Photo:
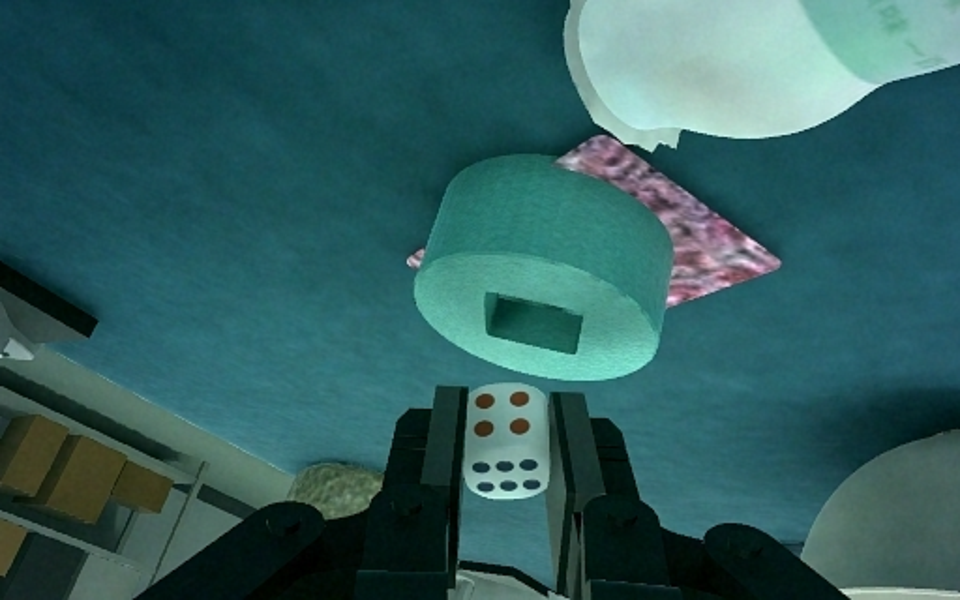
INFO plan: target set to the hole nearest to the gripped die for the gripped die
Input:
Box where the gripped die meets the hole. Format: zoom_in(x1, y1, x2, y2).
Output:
zoom_in(360, 220, 700, 560)
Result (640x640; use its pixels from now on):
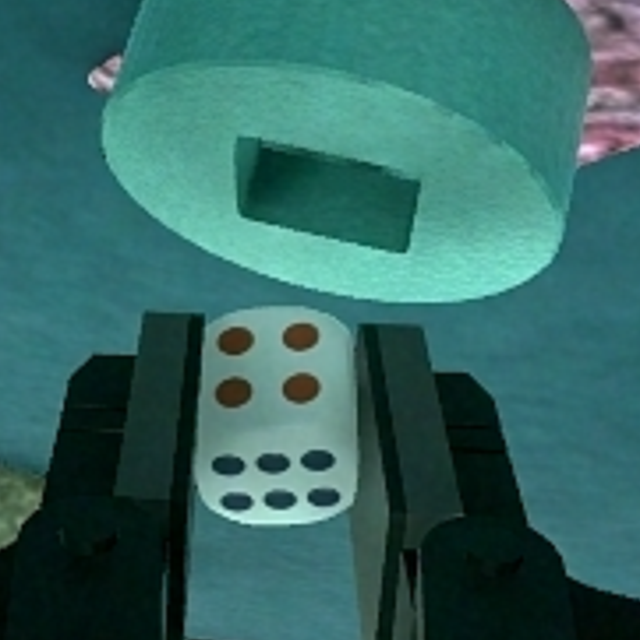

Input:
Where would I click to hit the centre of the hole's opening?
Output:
(324, 197)

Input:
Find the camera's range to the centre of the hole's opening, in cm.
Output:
19.4 cm

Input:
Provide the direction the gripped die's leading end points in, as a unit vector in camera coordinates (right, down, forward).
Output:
[0.06, -0.68, 0.73]

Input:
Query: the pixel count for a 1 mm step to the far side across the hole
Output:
3.7

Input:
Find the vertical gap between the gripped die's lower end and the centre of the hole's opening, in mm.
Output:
22.0 mm

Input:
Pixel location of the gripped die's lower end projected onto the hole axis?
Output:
(280, 360)

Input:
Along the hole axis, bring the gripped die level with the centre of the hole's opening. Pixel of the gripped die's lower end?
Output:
(324, 188)

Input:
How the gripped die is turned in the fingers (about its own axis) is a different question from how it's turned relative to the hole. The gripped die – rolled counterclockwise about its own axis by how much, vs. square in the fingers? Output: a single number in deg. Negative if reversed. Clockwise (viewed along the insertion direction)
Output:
9.9

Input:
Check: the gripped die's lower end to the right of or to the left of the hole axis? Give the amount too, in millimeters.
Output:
left, 0.3 mm

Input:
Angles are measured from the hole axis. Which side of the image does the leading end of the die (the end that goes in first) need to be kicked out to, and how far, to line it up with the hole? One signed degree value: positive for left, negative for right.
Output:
-9.7°

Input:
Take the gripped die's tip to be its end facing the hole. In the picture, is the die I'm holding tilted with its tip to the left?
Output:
Yes

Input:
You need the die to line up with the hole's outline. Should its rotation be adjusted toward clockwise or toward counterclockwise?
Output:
It should be adjusted toward clockwise.

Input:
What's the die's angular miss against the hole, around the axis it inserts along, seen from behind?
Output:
9.4 degrees counterclockwise

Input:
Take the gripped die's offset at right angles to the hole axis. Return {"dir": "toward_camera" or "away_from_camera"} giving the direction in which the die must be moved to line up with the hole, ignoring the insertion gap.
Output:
{"dir": "away_from_camera"}

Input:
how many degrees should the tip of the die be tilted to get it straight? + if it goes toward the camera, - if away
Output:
+19.9°

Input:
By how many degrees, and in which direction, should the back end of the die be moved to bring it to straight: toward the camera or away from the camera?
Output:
19.9°, away from the camera
